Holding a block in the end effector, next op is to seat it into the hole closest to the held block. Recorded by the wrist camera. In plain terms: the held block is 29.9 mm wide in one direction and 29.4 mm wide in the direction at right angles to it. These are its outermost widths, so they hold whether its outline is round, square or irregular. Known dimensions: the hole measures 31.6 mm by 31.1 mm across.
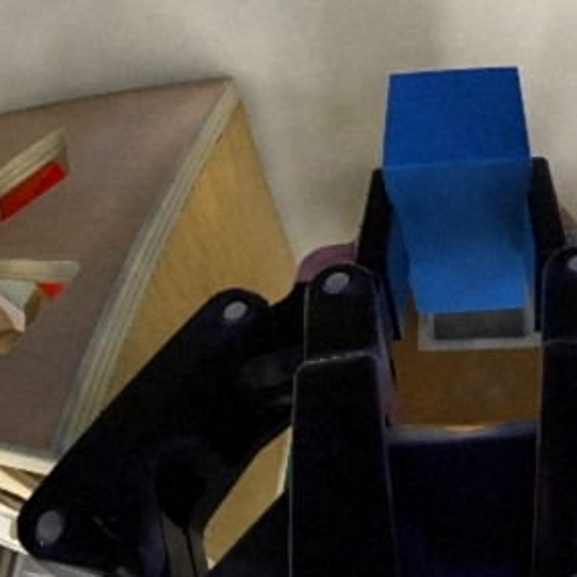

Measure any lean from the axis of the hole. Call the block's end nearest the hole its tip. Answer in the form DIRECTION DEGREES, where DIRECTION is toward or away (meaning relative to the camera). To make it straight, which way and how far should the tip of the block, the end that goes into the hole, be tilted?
away 4

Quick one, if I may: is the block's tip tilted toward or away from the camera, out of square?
Toward

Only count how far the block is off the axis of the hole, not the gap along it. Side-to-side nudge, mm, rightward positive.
2 mm
